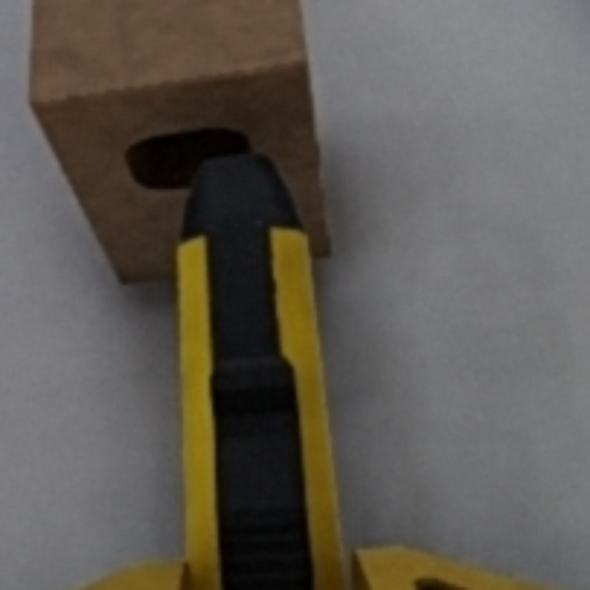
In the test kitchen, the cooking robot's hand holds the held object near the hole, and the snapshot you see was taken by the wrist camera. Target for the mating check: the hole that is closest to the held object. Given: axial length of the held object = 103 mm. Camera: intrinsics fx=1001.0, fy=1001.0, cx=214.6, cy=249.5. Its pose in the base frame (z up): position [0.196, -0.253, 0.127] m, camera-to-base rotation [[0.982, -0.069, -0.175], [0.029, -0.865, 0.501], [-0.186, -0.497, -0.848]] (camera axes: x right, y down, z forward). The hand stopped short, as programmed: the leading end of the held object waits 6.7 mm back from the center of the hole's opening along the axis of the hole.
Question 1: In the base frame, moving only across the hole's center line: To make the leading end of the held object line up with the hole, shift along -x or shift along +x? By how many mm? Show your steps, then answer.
Move right ≈ -5.6 mm, along [0.99, 0.09, -0.14]
Move farther from the camera ≈ 6.5 mm, along [-0.14, -0.01, -0.99]
x: -5.6 × 0.99 + 6.5 × -0.14 = -6.5 mm
=> 6.5 mm -x
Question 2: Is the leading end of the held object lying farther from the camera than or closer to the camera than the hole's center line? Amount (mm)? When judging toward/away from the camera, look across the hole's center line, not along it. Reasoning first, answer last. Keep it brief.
Leading end at (238, 170), hole at (189, 160)
Gap along the axis ≈ 6.7 mm
Pushed straight in, it lands at (233, 124)
Its miss has a component of 32.4 px closer to the camera
Scale that way ≈ 5.0 px/mm
Offset = 32.4 / 5.0 = 6.5 mm
=> 6.5 mm closer
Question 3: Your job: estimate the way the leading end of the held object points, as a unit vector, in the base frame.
[-0.06, 0.99, 0.09]
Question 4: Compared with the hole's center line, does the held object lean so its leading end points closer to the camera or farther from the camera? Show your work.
If it were straight, the held object would be seen about 55° from end-on
It's seen about 60° from end-on
Its rear end leans 60 - 55 = 5° farther from the camera, so its leading end points closer to the camera
=> closer
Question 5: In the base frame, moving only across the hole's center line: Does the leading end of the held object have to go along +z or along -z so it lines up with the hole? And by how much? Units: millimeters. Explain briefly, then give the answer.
Move right ≈ -5.6 mm, along [0.99, 0.09, -0.14]
Move farther from the camera ≈ 6.5 mm, along [-0.14, -0.01, -0.99]
z: -5.6 × -0.14 + 6.5 × -0.99 = -5.7 mm
=> 5.7 mm -z
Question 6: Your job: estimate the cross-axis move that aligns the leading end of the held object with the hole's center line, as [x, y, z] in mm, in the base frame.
[-6.5, -0.6, -5.6]
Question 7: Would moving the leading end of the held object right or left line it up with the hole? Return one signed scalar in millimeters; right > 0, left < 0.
-5.6
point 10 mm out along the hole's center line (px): (194, 228)
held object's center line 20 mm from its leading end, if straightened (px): (252, 326)
